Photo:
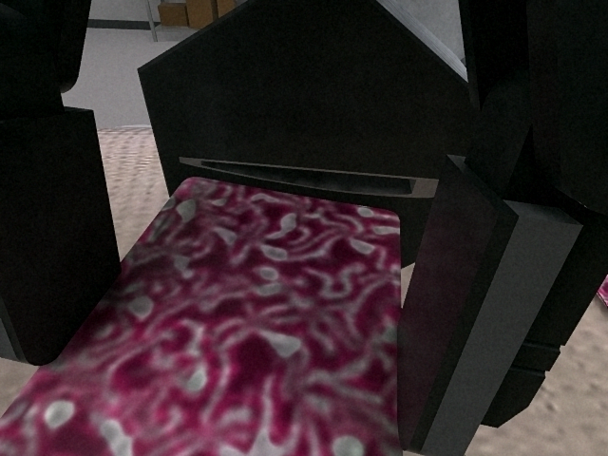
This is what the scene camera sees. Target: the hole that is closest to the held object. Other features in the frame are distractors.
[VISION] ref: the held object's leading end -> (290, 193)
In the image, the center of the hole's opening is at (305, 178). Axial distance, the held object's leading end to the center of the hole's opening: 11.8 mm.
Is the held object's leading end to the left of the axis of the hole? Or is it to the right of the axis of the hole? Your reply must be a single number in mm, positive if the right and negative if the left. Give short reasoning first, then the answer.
Leading end at (290, 193), hole at (305, 178)
Gap along the axis ≈ 11.8 mm
Pushed straight in, it lands at (296, 170)
Its miss has a component of 10.3 px to the left
Scale that way ≈ 3.35 px/mm
Offset = 10.3 / 3.35 = 3.1 mm
=> -3.1
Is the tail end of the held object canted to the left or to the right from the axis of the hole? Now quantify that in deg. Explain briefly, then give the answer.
Leading end at (290, 193)
50 mm back along its center line: (222, 379)
If it were straight, that would be at (240, 376)
The difference has a component of 17.8 px to the left
At about 6.21 px/mm, that's 17.8 / 6.21 = 2.9 mm
Its tail end leans asin(2.9 / 50) = 3° that way, so its leading end points to the right
=> Left, 3°
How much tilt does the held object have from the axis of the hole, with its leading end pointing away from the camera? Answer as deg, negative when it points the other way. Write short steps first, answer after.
Leading end at (290, 193)
50 mm back along its center line: (222, 379)
If it were straight, that would be at (240, 376)
The difference has a component of 7.7 px further from the camera
At about 2.6 px/mm, that's 7.7 / 2.6 = 3.0 mm
Its tail end leans asin(3.0 / 50) = 3° that way, so its leading end points nearer to the camera
=> -3
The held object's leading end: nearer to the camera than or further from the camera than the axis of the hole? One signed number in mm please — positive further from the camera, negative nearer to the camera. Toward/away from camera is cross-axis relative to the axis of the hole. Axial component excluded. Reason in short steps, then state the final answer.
Leading end at (290, 193), hole at (305, 178)
Gap along the axis ≈ 11.8 mm
Pushed straight in, it lands at (296, 170)
Its miss has a component of 5.7 px nearer to the camera
Scale that way ≈ 2.83 px/mm
Offset = 5.7 / 2.83 = 2.0 mm
=> -2.0
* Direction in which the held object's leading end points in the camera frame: [0.20, -0.68, 0.70]
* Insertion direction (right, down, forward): [0.13, -0.66, 0.74]
